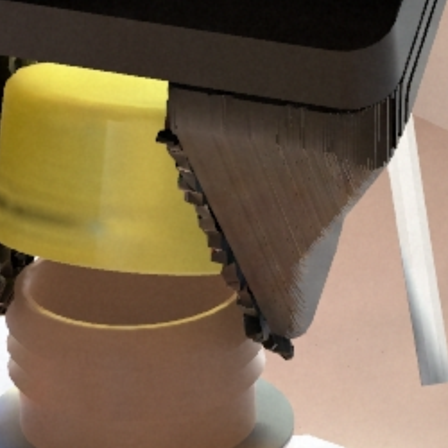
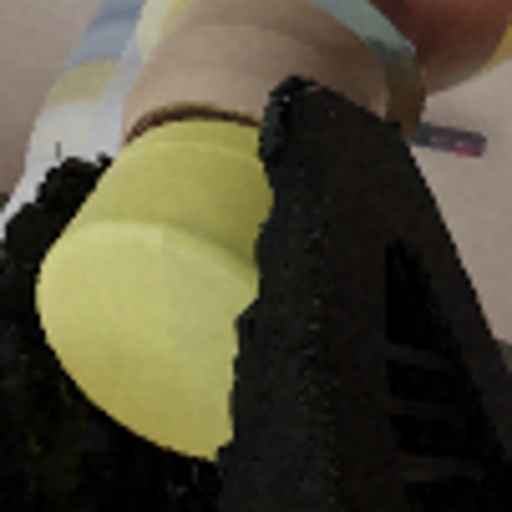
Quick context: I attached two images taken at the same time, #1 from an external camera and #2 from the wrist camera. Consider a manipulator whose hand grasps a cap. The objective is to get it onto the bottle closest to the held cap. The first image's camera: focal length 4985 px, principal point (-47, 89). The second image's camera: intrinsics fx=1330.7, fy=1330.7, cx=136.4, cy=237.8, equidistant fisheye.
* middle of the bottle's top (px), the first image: (133, 282)
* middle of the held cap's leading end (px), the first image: (136, 243)
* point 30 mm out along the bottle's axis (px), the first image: (122, 13)
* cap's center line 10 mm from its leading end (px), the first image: (143, 148)
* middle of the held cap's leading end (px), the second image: (242, 244)
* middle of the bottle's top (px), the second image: (232, 182)
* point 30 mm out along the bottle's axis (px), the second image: (127, 431)
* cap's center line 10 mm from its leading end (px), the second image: (201, 308)
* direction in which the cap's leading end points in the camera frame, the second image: [0.44, -0.61, 0.66]
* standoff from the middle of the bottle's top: 5.9 mm
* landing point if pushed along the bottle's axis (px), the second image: (260, 199)
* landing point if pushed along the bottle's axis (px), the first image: (138, 295)
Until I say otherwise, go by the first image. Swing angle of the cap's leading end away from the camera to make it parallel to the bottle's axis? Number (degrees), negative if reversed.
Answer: 11.6
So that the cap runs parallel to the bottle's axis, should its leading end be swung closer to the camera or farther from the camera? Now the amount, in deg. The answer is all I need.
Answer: 11.6° farther
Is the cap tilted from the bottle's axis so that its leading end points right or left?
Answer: left
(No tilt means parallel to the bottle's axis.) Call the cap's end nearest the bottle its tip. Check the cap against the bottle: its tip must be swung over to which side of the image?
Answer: Right
